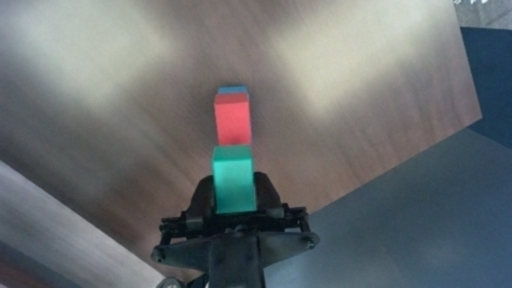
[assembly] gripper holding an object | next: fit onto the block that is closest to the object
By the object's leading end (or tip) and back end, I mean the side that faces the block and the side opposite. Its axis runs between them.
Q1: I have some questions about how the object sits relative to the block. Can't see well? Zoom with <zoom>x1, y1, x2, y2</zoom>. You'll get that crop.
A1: <zoom>110, 40, 320, 250</zoom>
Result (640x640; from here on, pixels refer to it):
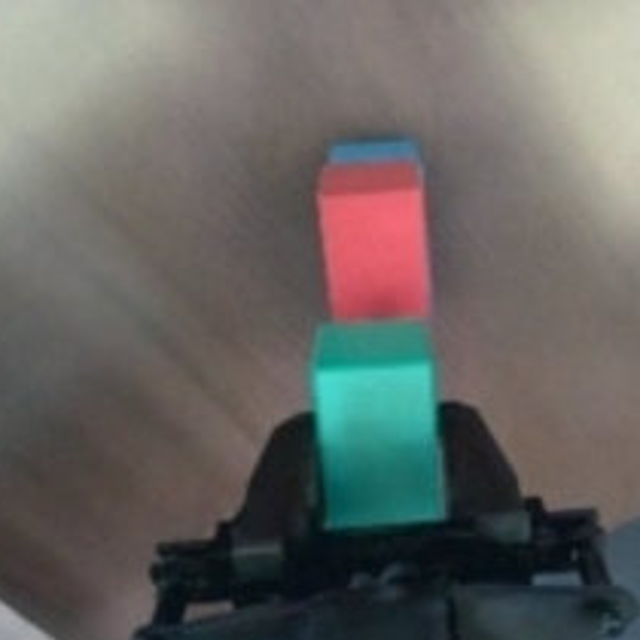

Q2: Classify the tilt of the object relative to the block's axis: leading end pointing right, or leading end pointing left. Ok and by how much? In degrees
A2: 0°

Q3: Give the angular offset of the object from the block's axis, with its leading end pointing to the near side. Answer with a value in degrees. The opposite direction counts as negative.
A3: -5

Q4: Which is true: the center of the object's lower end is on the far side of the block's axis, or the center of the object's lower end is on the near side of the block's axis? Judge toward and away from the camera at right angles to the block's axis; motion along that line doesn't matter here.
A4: Far side

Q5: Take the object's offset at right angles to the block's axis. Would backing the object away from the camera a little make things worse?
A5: Yes

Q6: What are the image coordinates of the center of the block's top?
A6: [378, 291]

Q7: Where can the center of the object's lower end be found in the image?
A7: [380, 415]

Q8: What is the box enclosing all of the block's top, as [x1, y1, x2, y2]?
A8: [316, 187, 433, 383]

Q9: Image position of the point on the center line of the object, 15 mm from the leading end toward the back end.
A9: [380, 443]

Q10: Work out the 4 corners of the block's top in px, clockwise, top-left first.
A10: [316, 194], [424, 187], [433, 376], [338, 383]

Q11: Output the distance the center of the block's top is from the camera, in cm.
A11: 22.6 cm

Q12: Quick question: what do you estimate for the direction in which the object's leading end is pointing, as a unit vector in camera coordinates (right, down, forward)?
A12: [-0.08, -0.38, 0.92]

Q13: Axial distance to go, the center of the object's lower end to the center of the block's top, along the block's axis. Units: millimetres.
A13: 17.8 mm

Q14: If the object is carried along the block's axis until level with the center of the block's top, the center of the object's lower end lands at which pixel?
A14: [379, 382]

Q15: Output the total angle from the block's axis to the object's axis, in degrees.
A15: 5°
